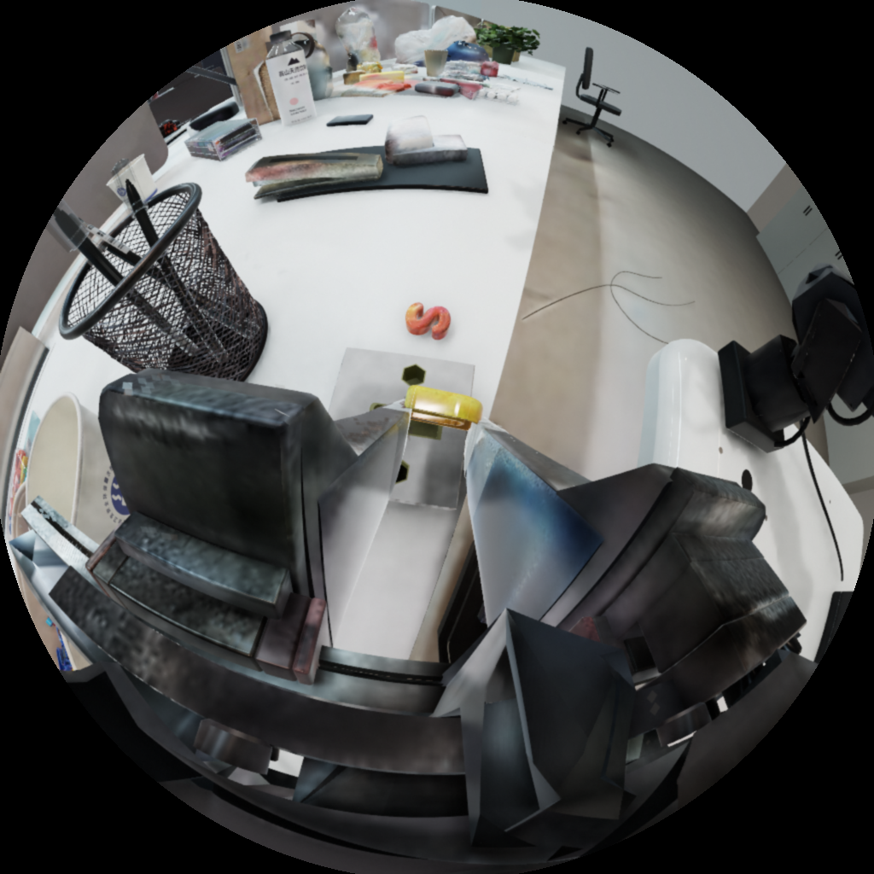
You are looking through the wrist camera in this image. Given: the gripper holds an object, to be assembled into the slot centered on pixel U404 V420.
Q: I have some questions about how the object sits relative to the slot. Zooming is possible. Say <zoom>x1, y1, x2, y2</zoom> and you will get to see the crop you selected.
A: <zoom>340, 330, 570, 560</zoom>
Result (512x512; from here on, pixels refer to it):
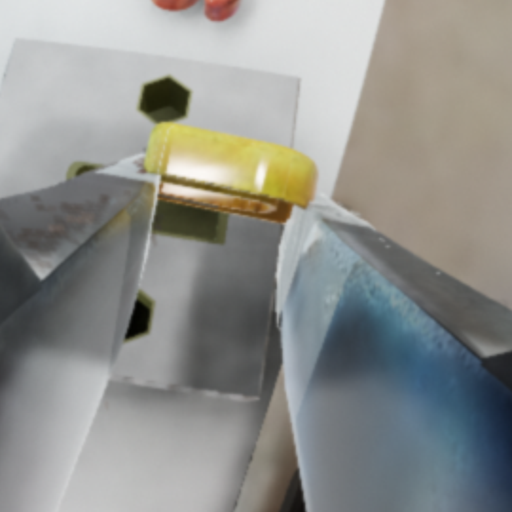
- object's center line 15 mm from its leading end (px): (234, 169)
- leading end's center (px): (221, 189)
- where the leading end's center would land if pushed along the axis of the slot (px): (216, 218)
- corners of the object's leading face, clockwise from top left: (152, 152), (296, 182), (289, 225), (144, 196)
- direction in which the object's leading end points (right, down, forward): [-0.11, 0.11, 0.99]
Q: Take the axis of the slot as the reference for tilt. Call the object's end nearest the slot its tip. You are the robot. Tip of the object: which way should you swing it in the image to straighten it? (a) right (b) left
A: a
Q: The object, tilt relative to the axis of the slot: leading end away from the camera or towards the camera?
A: away
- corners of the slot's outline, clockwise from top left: (77, 164), (223, 186), (215, 240), (65, 216)
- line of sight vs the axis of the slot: 18 deg
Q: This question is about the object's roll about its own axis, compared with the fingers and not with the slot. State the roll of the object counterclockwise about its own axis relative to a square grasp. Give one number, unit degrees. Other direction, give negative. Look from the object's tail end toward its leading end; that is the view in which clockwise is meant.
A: 0
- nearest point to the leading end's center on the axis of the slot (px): (139, 169)
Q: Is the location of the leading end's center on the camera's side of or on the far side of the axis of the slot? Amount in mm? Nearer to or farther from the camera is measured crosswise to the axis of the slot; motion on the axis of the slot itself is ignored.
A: 3.3 mm to the camera's side
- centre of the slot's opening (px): (144, 201)
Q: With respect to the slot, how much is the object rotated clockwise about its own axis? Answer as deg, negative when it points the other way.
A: 1
